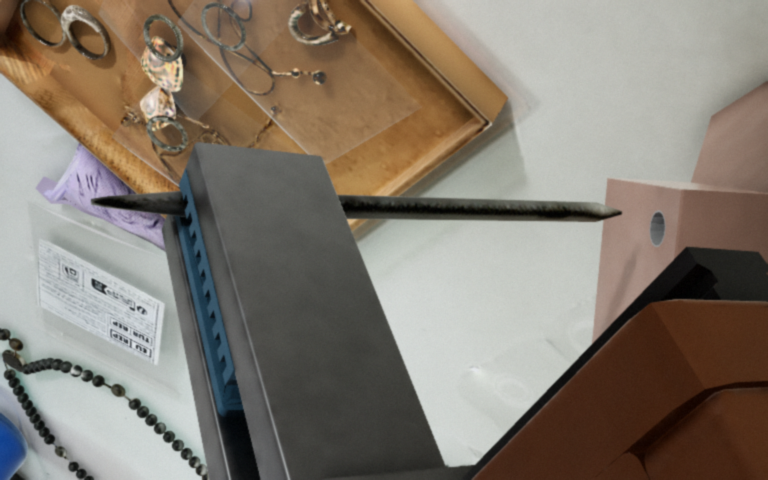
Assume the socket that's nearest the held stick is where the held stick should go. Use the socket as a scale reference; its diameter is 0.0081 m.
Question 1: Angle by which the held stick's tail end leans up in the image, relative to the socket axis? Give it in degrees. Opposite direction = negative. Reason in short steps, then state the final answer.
Leading end at (620, 212)
50 mm back along its center line: (452, 209)
If it were straight, that would be at (411, 201)
The difference has a component of 6.4 px down in the image
At about 4.62 px/mm, that's 6.4 / 4.62 = 1.4 mm
Its tail end leans asin(1.4 / 50) = 2° that way, so its leading end points up in the image
Final answer: -2
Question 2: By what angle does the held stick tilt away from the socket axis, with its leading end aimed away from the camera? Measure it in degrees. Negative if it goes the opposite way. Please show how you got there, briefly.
If it were straight, the held stick would be seen about 68° from end-on
It's seen about 42° from end-on
Its tail end leans 68 - 42 = 26° closer to the camera, so its leading end points farther from the camera
Final answer: +26
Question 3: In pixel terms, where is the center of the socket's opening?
(657, 228)
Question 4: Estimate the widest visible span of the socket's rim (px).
34
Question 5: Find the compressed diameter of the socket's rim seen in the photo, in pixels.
14
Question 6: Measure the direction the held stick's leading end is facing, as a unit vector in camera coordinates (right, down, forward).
[0.84, 0.00, 0.55]
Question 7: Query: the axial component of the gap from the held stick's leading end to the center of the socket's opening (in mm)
9.3
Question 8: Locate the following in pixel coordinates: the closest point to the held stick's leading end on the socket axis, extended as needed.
(619, 226)
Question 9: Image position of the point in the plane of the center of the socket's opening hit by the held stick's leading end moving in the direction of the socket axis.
(658, 214)
